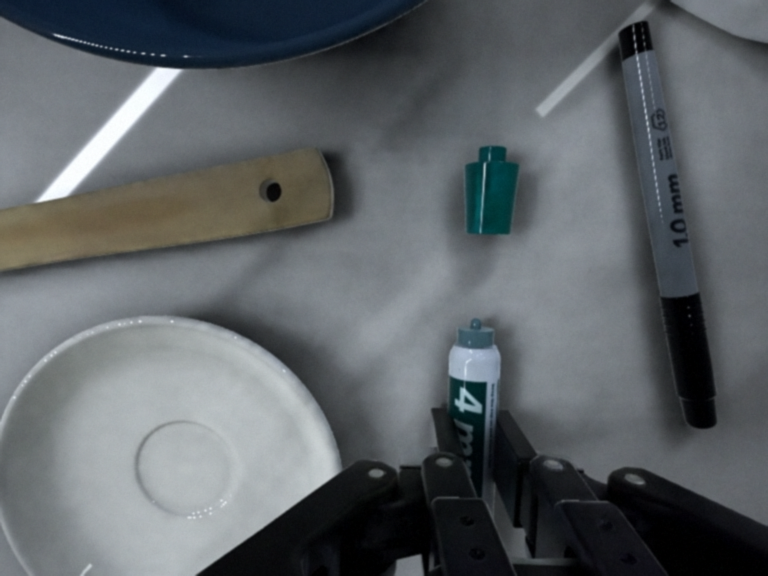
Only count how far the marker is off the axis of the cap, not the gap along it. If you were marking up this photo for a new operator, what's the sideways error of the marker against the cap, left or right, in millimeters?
Left, 2.4 mm
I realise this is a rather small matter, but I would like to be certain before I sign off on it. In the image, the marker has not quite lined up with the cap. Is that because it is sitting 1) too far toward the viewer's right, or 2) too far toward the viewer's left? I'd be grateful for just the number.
2
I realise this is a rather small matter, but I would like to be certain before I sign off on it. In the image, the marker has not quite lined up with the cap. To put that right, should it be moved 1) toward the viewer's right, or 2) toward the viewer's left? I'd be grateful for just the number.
1
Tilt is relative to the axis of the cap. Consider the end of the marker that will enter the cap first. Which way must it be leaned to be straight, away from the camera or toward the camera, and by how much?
Toward the camera, 3°
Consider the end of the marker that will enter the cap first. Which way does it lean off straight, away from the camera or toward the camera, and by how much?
Away from the camera, 3°
